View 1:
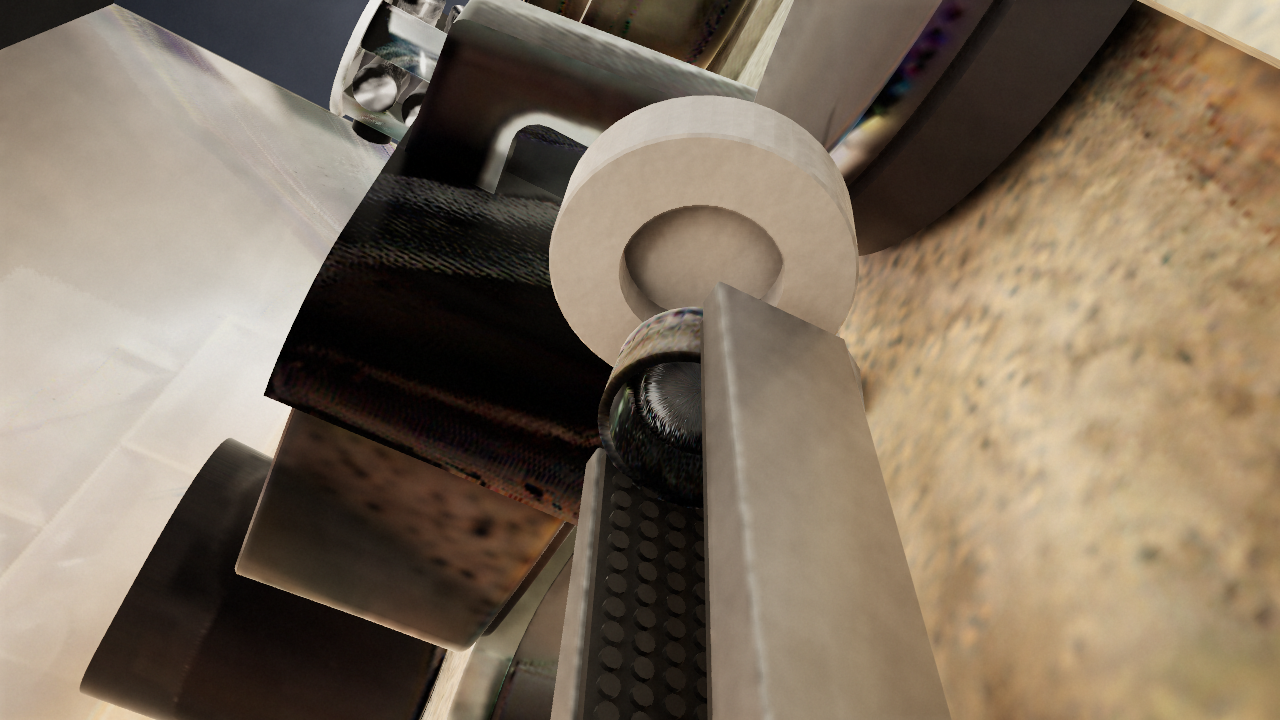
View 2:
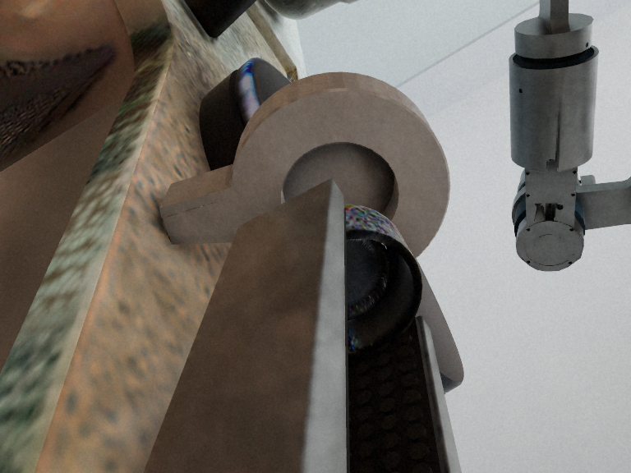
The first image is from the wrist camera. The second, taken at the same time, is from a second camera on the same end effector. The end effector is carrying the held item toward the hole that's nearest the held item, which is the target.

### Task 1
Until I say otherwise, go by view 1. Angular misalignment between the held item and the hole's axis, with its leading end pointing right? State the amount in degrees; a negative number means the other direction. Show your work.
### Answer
Leading end at x=705, y=381
10 mm back along its center line: x=695, y=419
If it were straight, that would be at x=702, y=423
The difference has a component of 7.6 px left
At about 6.57 px/mm, that's 7.6 / 6.57 = 1.2 mm
Its back end leans asin(1.2 / 10) = 7° that way, so its leading end points right
=> +7

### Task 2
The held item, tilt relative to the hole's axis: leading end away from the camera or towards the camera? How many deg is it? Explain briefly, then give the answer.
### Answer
If it were straight, the held item would be seen about 40° from end-on
It's seen about 37° from end-on
Its back end leans 40 - 37 = 3° towards the camera, so its leading end points away from the camera
=> 3° away

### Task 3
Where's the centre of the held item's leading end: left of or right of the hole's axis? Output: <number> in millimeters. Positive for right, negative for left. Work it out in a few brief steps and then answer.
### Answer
Leading end at x=705, y=381, hole at x=701, y=278
Gap along the axis ≈ 29.0 mm
Pushed straight in, it lands at x=713, y=280
Its miss has a component of 12.4 px right
Scale that way ≈ 5.42 px/mm
Offset = 12.4 / 5.42 = 2.3 mm
=> +2.3

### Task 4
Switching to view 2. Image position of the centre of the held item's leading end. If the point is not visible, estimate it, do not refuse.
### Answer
x=339, y=264

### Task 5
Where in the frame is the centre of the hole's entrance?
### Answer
x=339, y=198

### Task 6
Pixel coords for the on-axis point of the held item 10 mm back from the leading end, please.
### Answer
x=348, y=288

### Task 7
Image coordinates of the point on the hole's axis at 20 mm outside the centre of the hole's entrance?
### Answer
x=344, y=237

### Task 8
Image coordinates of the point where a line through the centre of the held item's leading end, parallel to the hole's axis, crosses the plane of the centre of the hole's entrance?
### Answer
x=333, y=204
